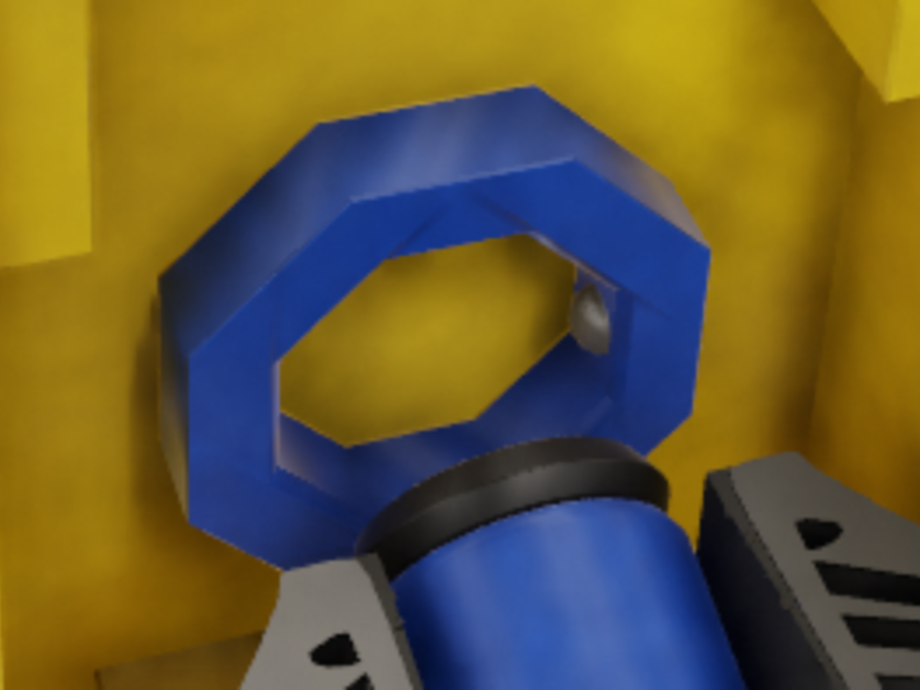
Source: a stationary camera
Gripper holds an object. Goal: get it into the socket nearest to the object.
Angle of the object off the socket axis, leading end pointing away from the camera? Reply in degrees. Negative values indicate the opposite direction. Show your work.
If it were straight, the object would be seen about 51° from end-on
It's seen about 69° from end-on
Its back end leans 69 - 51 = 18° away from the camera, so its leading end points toward the camera
Final answer: -18
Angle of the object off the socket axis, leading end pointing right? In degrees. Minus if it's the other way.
6
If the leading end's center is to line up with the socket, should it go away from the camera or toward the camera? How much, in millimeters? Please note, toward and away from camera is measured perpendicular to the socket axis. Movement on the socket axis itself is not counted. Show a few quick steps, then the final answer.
Leading end at [496, 507], socket at [450, 389]
Gap along the axis ≈ 7.3 mm
Pushed straight in, it lands at [459, 427]
Its miss has a component of 38.1 px away from the camera
Scale that way ≈ 10.19 px/mm
Offset = 38.1 / 10.19 = 3.7 mm
Final answer: Toward, 3.7 mm
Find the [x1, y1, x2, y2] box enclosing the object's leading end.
[341, 426, 648, 583]
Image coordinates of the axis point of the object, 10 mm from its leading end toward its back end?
[545, 654]
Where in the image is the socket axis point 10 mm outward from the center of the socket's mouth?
[501, 499]
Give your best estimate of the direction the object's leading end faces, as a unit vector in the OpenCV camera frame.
[-0.30, -0.75, 0.59]
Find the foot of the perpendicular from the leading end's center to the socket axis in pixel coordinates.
[487, 469]
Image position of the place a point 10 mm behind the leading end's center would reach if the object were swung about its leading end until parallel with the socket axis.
[550, 625]
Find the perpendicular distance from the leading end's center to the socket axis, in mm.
3.8 mm
